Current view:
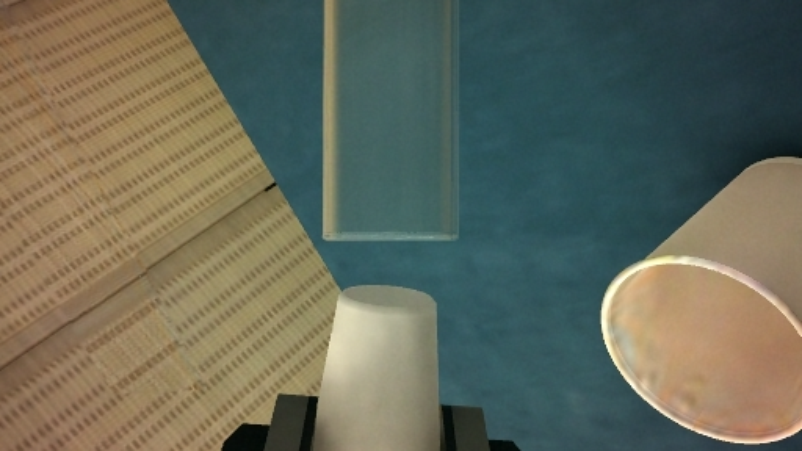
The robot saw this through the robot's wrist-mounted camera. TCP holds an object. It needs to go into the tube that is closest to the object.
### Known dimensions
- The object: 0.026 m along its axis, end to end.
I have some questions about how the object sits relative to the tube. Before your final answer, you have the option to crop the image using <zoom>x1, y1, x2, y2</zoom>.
<zoom>260, 141, 570, 451</zoom>
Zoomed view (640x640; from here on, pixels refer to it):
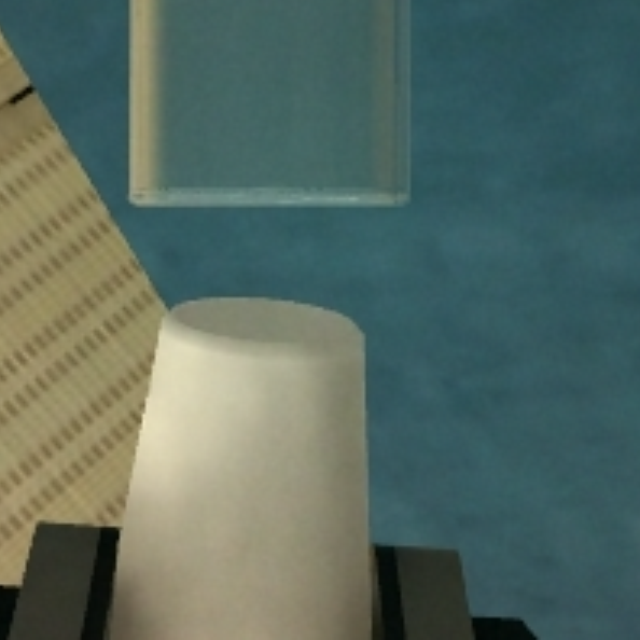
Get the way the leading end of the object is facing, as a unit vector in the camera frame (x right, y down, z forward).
[0.08, -0.98, -0.16]
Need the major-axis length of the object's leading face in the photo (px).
204
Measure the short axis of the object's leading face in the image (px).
48
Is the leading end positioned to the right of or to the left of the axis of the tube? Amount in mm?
0.4 mm left
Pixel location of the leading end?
(263, 319)
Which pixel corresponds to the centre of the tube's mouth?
(269, 205)
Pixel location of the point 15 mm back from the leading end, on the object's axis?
(247, 510)
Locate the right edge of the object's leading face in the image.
(365, 327)
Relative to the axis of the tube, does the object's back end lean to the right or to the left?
Left
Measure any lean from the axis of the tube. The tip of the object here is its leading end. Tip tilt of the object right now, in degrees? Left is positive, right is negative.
-5°
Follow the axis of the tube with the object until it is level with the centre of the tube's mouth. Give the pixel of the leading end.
(264, 205)
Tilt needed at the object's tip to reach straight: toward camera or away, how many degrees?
Away, 10°
